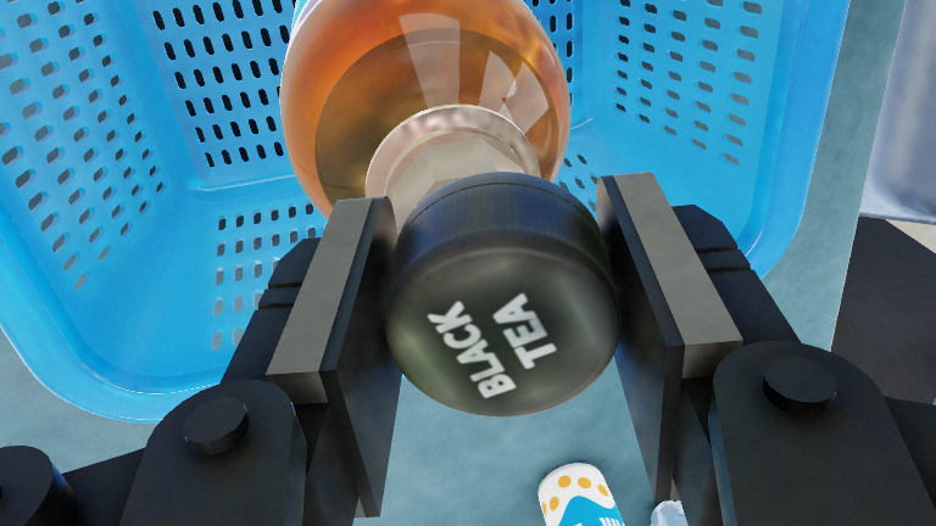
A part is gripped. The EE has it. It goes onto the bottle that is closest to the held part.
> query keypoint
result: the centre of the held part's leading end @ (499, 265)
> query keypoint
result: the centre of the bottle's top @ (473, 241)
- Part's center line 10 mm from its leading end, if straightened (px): (517, 307)
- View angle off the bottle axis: 33 degrees

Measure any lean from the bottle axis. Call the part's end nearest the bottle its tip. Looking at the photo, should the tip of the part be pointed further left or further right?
It should be pointed further left.

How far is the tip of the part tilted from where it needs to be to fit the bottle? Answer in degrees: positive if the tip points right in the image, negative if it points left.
+11°
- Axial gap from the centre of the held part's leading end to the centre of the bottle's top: 11.2 mm
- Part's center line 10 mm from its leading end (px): (501, 308)
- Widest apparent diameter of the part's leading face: 210 px
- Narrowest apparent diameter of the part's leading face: 174 px

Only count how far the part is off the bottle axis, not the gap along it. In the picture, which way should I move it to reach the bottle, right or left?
left

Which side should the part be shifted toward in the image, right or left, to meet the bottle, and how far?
Left, 2.4 mm
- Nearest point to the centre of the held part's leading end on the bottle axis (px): (487, 280)
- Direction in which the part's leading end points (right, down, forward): [0.02, -0.56, 0.83]
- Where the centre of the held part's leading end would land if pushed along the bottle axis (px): (483, 227)

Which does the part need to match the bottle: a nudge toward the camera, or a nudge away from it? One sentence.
It needs a nudge away from the camera.

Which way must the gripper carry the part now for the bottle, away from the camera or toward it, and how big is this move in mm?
Away from the camera, 1.7 mm.
